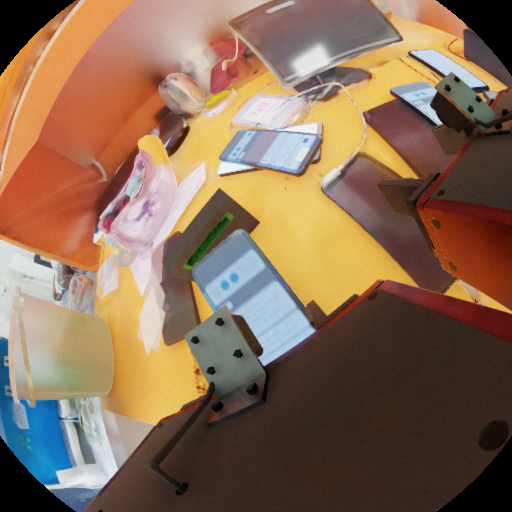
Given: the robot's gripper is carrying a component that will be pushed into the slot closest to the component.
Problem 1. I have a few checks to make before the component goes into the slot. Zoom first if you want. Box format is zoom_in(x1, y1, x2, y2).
zoom_in(100, 150, 370, 420)
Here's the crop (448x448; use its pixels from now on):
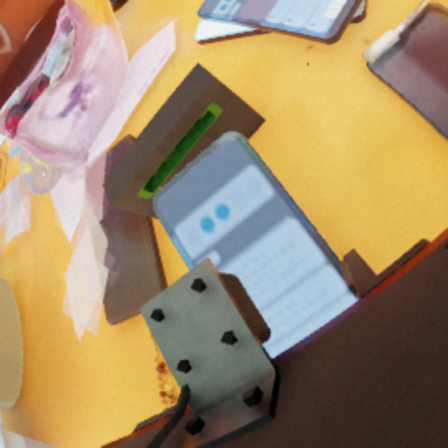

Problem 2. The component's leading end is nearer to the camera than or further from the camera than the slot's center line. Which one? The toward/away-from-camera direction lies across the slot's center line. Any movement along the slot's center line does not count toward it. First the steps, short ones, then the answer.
Leading end at x=192, y=164, slot at x=178, y=153
Gap along the axis ≈ 30.3 mm
Pushed straight in, it lands at x=171, y=136
Its miss has a component of 18.1 px nearer to the camera
Scale that way ≈ 1.11 px/mm
Offset = 18.1 / 1.11 = 16.3 mm
=> nearer

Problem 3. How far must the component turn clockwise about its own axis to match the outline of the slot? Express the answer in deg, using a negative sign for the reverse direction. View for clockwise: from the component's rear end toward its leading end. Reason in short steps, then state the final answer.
Across its leading end, its midline runs from x=155, y=196 to x=231, y=130
Matched to the slot, that would run from x=158, y=197 to x=229, y=129
So it's rolled about 6° clockwise
=> -6

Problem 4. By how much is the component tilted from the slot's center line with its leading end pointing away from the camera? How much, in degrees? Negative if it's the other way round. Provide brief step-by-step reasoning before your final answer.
Leading end at x=192, y=164
50 mm back along its center line: x=239, y=234
If it were straight, that would be at x=237, y=224
The difference has a component of 11.6 px further from the camera
At about 0.97 px/mm, that's 11.6 / 0.97 = 12.0 mm
Its rear end leans asin(12.0 / 50) = 14° that way, so its leading end points nearer to the camera
=> -14

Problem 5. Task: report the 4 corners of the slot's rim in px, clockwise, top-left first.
x=207, y=109, x=217, y=116, x=153, y=193, x=141, y=189

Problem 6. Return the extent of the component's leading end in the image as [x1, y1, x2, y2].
[153, 129, 231, 196]

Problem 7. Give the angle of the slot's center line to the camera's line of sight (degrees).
45°

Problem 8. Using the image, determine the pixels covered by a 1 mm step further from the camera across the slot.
1.1
